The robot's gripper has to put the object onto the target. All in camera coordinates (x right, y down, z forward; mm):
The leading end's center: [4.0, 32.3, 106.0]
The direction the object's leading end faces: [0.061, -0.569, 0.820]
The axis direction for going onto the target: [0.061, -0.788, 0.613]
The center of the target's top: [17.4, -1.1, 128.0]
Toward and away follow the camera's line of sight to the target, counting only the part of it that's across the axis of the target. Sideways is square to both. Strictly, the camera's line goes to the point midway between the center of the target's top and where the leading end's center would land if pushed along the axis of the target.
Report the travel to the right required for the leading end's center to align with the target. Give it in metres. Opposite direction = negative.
+0.0111

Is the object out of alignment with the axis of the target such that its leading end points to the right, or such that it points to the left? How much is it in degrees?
1° left

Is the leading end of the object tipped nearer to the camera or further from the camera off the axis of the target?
further

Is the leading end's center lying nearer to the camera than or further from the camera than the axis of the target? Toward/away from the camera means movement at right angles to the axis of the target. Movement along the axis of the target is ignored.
further
